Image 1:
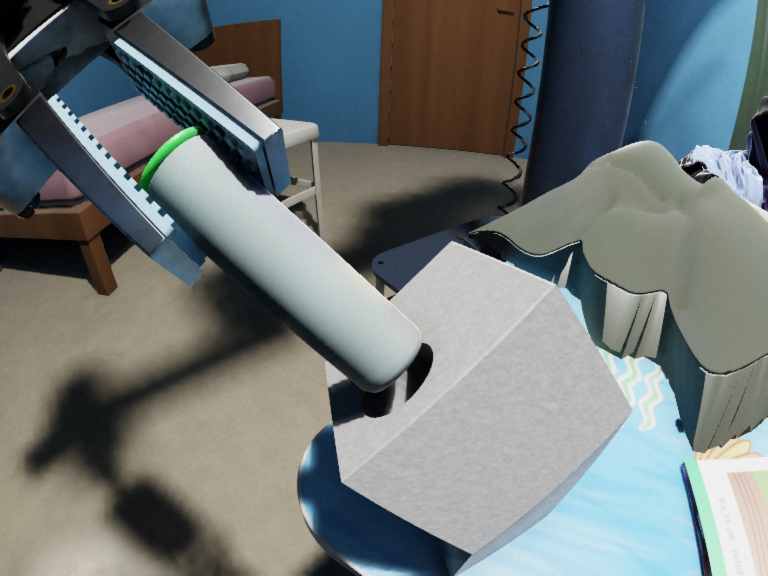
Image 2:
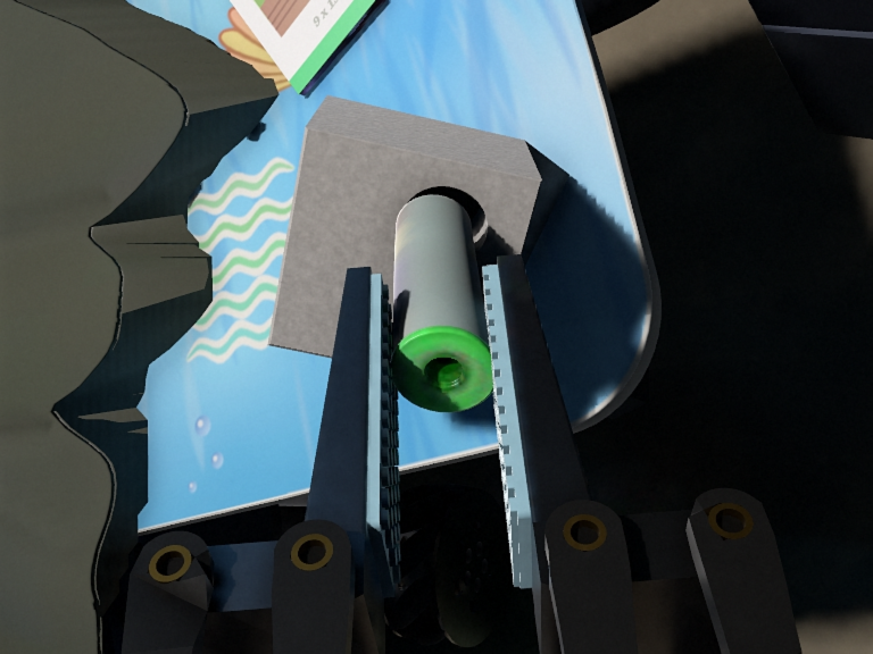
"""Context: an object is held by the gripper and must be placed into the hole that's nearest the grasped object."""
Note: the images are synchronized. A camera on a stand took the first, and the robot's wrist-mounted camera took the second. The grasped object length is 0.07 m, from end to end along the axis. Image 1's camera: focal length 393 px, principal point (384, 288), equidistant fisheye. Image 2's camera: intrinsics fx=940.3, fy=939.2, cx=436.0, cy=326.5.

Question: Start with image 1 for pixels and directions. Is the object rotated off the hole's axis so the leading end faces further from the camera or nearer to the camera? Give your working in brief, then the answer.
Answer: If it were straight, the object would be seen about 63° from end-on
It's seen about 71° from end-on
Its back end leans 71 - 63 = 8° further from the camera, so its leading end points nearer to the camera
So: nearer
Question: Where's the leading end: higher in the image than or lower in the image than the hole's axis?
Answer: higher
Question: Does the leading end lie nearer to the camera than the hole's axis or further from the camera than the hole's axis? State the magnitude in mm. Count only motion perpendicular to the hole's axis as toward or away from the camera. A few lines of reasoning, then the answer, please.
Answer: Image 1: leading end at (395, 363), hole at (396, 379)
Image 2: leading end at (433, 224), hole at (443, 226)
Let g be the gap along the axis, d the offset away from image 1's camera, and s the offset downward in image 1
s ≈ -2.7 mm
In image 1 it looks 2.5 mm out along the axis: 0.88 g + 0.48 d + 0.01 s = 2.5
In image 2 it looks -0.5 mm out along the axis: 0.28 g + 0.96 d + 0.06 s = -0.5
Solving: g = 3.6 mm, d = -1.4 mm
So: 1.4 mm nearer
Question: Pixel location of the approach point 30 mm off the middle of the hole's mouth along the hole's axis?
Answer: (303, 294)
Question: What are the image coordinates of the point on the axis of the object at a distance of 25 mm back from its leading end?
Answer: (313, 291)
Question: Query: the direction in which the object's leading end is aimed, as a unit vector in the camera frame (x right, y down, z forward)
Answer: [0.72, 0.67, 0.18]
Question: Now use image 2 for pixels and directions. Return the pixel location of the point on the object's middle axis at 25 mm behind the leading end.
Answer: (435, 269)
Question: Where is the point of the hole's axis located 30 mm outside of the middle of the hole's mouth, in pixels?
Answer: (444, 263)
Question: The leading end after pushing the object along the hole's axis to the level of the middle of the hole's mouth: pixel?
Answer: (433, 220)
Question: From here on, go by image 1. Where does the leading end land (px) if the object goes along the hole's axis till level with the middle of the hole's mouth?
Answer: (405, 373)
